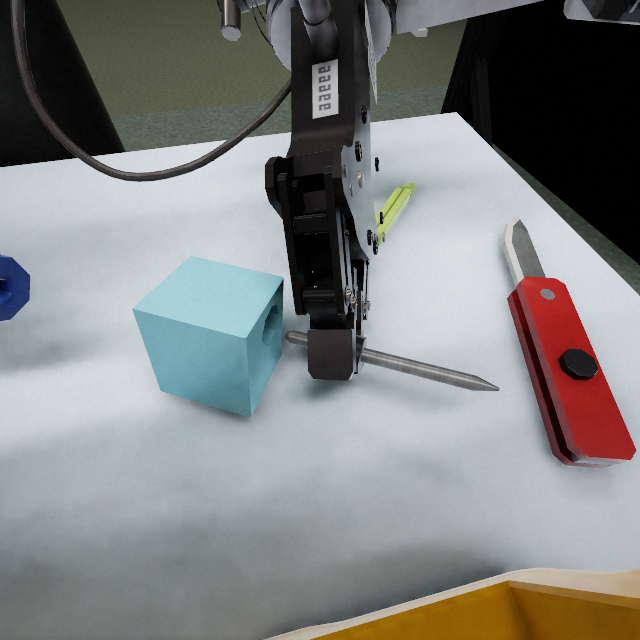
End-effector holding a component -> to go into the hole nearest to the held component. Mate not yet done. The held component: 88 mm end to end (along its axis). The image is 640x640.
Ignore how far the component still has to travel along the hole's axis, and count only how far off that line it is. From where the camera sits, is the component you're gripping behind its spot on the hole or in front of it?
Behind
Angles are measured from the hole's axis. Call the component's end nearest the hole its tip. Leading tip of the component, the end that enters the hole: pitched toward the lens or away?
Away
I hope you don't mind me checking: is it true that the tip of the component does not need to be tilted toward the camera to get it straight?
No
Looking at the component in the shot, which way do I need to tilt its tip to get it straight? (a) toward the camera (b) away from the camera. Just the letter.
a
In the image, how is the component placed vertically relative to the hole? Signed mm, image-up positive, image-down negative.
-2.1 mm
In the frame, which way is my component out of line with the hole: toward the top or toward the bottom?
bottom
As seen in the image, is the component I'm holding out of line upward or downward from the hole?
downward
